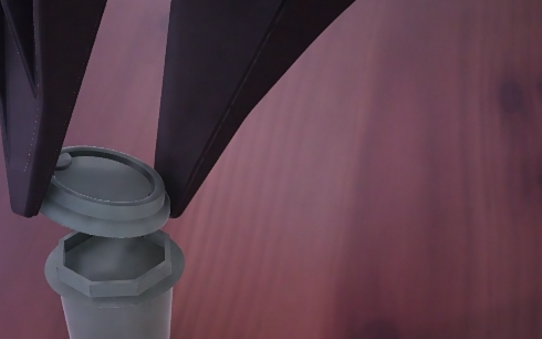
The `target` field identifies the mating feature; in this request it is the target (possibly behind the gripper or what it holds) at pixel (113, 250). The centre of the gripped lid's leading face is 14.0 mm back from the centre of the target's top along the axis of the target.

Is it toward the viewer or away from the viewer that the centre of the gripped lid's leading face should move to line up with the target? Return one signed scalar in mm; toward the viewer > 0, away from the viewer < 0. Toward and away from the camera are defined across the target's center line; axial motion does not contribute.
2
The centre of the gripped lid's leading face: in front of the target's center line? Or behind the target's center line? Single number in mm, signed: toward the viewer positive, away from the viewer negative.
-2
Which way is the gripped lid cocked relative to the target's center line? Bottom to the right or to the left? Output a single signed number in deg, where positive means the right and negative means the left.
-15
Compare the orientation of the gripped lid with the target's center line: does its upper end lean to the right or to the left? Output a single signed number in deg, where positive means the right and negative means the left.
15
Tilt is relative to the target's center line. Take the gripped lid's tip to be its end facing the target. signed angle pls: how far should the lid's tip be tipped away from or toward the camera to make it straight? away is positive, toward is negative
+4°
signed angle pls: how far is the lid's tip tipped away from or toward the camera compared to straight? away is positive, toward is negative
-4°
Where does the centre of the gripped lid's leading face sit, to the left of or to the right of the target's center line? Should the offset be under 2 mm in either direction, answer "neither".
Left
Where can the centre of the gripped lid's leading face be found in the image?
[98, 200]
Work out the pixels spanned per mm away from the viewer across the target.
2.3
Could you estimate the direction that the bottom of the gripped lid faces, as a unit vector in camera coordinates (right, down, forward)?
[-0.22, 0.86, 0.45]
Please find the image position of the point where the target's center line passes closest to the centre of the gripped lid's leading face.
[110, 203]
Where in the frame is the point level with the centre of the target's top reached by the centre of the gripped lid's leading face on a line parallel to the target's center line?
[101, 246]
